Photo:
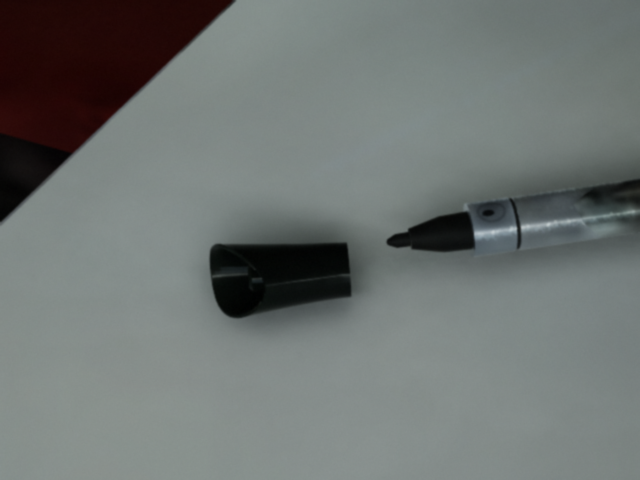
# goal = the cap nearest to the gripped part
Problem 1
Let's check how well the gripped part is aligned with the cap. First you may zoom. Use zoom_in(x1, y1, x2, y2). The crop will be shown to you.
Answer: zoom_in(330, 150, 490, 310)
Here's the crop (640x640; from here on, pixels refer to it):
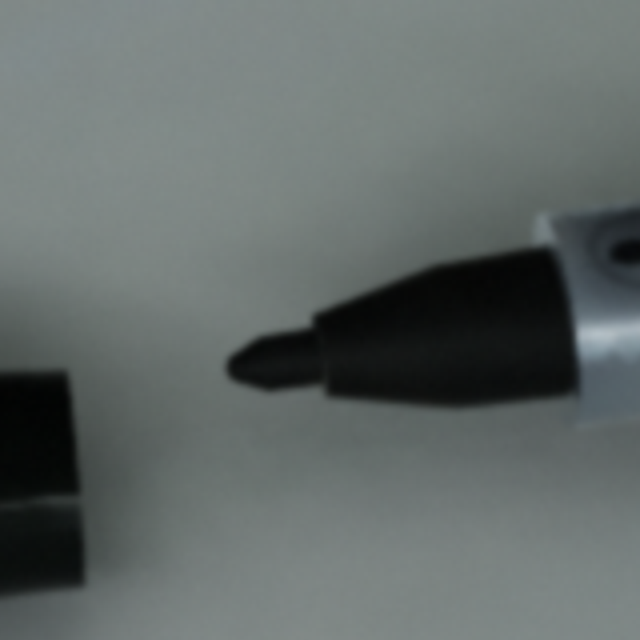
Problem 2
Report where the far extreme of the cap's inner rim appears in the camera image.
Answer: (73, 478)
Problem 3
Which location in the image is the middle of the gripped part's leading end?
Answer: (225, 369)
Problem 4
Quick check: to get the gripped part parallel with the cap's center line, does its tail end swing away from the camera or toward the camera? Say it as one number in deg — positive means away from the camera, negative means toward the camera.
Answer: -3
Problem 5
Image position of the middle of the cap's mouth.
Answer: (75, 478)
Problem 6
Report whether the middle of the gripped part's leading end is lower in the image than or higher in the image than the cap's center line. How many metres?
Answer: higher, 0.0069 m
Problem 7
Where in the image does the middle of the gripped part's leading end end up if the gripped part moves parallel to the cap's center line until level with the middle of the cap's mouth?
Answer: (67, 381)
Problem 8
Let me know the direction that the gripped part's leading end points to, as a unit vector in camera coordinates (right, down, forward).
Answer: [-0.99, 0.14, -0.06]
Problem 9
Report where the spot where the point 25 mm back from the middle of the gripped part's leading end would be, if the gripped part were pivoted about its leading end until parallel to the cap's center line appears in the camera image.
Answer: (577, 343)
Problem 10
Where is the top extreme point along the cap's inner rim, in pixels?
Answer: (68, 381)
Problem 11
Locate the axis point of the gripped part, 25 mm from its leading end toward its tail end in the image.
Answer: (571, 319)
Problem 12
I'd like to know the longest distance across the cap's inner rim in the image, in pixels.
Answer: 193 px
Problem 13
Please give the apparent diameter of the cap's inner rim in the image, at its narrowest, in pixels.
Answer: 5 px
